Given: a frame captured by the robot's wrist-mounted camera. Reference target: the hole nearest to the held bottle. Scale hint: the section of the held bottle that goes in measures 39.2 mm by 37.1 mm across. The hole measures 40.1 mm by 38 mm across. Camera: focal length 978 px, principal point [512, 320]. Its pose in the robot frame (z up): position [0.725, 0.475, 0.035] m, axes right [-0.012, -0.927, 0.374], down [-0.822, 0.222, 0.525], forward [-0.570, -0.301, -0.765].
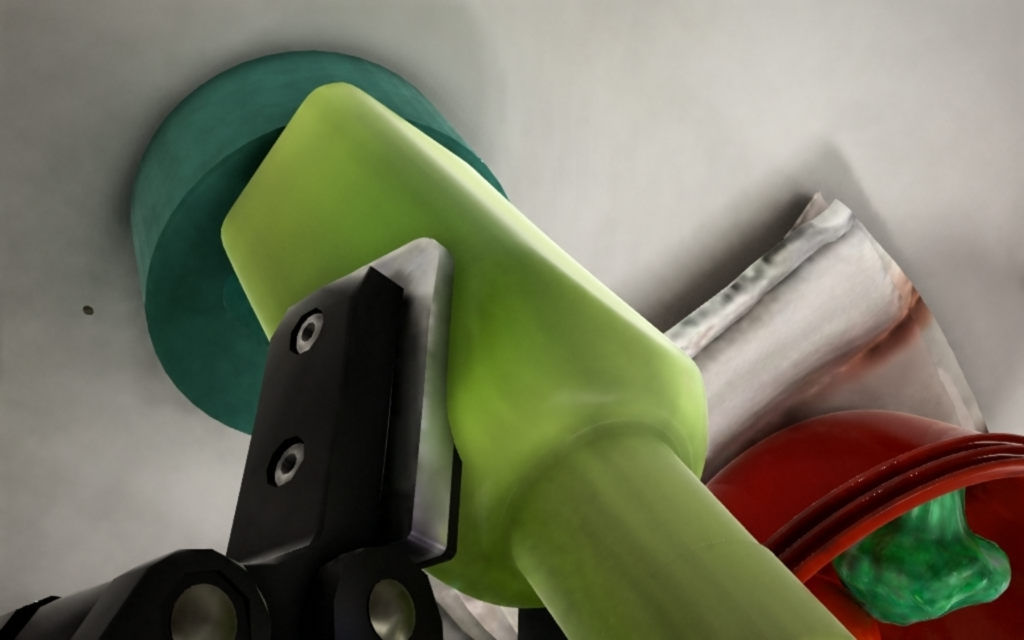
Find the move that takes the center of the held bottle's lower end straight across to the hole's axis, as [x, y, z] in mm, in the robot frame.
[-25.2, 1.3, 0.0]
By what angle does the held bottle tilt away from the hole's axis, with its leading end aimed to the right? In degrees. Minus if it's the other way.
-3
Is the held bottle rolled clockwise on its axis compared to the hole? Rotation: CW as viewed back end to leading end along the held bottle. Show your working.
Across its leading end, its midline runs from [298, 292] to [414, 125]
Matched to the hole, that would run from [277, 277] to [433, 143]
So it's rolled about 16° anticlockwise
Answer: no
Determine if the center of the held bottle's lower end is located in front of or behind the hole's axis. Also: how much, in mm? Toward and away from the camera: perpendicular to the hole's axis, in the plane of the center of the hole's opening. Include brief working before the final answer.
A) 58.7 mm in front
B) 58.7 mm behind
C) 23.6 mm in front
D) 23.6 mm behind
Leading end at [355, 210], hole at [347, 295]
Gap along the axis ≈ 12.1 mm
Pushed straight in, it lands at [339, 182]
Its miss has a component of 104.3 px toward the viewer
Scale that way ≈ 4.42 px/mm
Offset = 104.3 / 4.42 = 23.6 mm
Answer: C
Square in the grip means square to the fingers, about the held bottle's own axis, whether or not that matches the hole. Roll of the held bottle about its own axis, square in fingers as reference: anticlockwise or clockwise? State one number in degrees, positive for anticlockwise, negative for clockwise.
4
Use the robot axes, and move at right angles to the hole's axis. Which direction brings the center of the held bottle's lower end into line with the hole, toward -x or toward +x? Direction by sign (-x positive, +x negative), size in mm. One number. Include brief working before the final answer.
Move to the right ≈ -8.9 mm, along [0.30, -0.95, 0.00]
Move away from the viewer ≈ 23.6 mm, along [-0.95, -0.30, 0.00]
x: -8.9 × 0.3 + 23.6 × -0.95 = -25.1 mm
Answer: 25.1
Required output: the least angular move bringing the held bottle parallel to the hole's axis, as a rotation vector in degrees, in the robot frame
[-3, -3, 0]
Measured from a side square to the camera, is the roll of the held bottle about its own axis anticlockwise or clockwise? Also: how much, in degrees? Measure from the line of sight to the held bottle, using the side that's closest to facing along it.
anticlockwise, 20 deg
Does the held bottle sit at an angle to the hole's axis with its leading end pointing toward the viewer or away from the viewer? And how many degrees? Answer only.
away, 2 deg
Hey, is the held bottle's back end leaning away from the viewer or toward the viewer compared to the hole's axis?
toward
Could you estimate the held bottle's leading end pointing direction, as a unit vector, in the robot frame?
[-0.06, 0.04, -1.00]
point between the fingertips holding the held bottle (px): [505, 335]
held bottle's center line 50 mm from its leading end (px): [459, 346]
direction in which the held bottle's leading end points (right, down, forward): [-0.41, -0.47, 0.78]
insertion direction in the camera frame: [-0.37, -0.52, 0.76]
